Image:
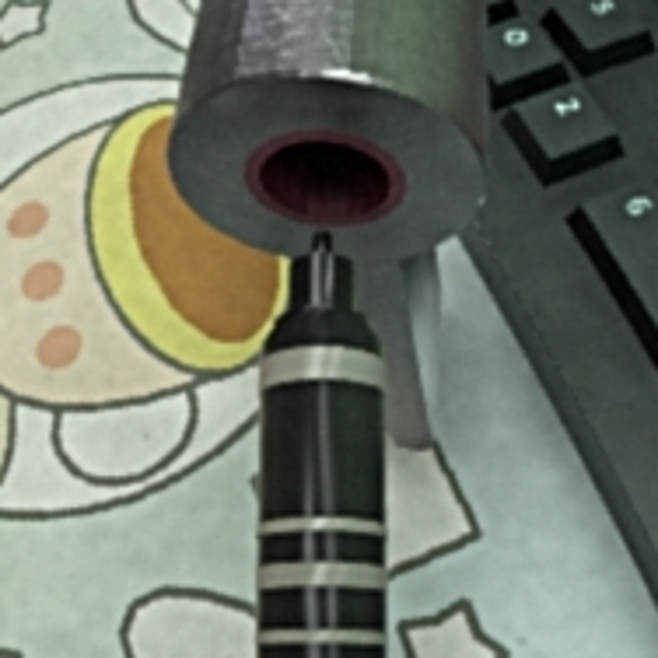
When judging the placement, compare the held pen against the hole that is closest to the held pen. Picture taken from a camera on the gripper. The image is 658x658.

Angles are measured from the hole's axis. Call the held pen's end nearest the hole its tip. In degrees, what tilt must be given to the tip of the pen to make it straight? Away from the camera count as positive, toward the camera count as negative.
+7°
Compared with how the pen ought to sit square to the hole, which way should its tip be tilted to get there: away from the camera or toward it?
Away from the camera
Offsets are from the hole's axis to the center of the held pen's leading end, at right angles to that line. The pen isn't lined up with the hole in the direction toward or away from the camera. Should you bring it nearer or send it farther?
Nearer
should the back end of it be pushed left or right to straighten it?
left
